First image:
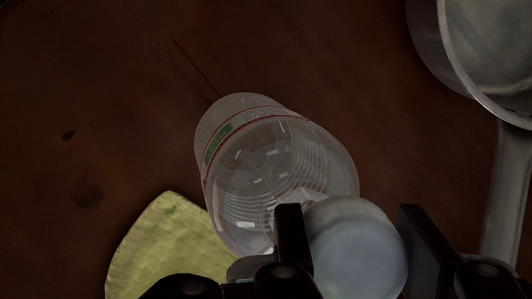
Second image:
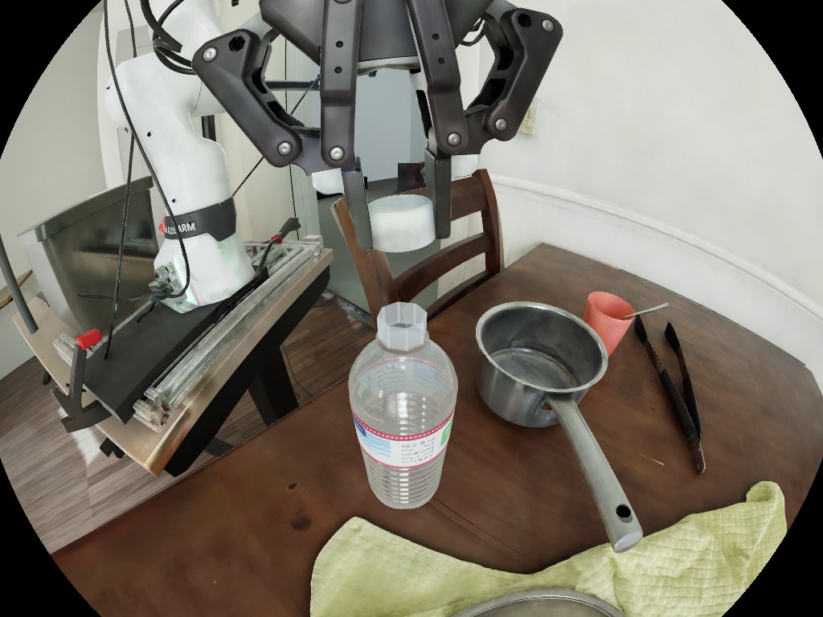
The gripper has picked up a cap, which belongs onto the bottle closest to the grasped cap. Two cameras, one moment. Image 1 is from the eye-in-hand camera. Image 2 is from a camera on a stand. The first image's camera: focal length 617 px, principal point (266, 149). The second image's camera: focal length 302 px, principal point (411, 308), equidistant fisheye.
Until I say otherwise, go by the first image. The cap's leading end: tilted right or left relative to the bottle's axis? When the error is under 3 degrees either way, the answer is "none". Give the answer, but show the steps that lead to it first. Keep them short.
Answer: Leading end at (342, 245)
10 mm back along its center line: (349, 259)
If it were straight, that would be at (353, 257)
The difference has a component of 3.7 px left
At about 3.63 px/mm, that's 3.7 / 3.63 = 1.0 mm
Its rear end leans asin(1.0 / 10) = 6° that way, so its leading end points right
Answer: Right
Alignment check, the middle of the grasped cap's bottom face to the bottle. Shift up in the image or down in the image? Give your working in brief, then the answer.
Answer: Leading end at (342, 245), bottle at (310, 230)
Gap along the axis ≈ 36.7 mm
Pushed straight on, it lands at (312, 210)
Its miss has a component of 19.6 px up in the image
Scale that way ≈ 2.82 px/mm
Offset = 19.6 / 2.82 = 7.0 mm
Answer: Down
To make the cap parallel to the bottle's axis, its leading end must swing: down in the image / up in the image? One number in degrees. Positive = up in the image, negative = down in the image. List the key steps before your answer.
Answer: Leading end at (342, 245)
10 mm back along its center line: (349, 259)
If it were straight, that would be at (353, 257)
The difference has a component of 1.4 px down in the image
At about 3.57 px/mm, that's 1.4 / 3.57 = 0.4 mm
Its rear end leans asin(0.4 / 10) = 2° that way, so its leading end points up in the image
Answer: -2
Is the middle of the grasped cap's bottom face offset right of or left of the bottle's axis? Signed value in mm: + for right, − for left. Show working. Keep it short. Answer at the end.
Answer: Leading end at (342, 245), bottle at (310, 230)
Gap along the axis ≈ 36.7 mm
Pushed straight on, it lands at (312, 210)
Its miss has a component of 2.3 px right
Scale that way ≈ 2.86 px/mm
Offset = 2.3 / 2.86 = 0.8 mm
Answer: 0.8
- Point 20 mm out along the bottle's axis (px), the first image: (324, 249)
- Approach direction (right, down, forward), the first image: [-0.16, -0.18, 0.97]
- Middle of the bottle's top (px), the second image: (402, 314)
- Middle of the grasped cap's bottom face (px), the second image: (401, 238)
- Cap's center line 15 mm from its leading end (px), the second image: (398, 206)
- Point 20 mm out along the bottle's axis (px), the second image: (402, 278)
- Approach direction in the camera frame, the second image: [-0.01, 0.84, 0.55]
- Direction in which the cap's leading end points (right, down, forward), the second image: [0.08, 0.80, 0.59]
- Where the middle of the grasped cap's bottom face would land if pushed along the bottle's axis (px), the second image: (402, 307)
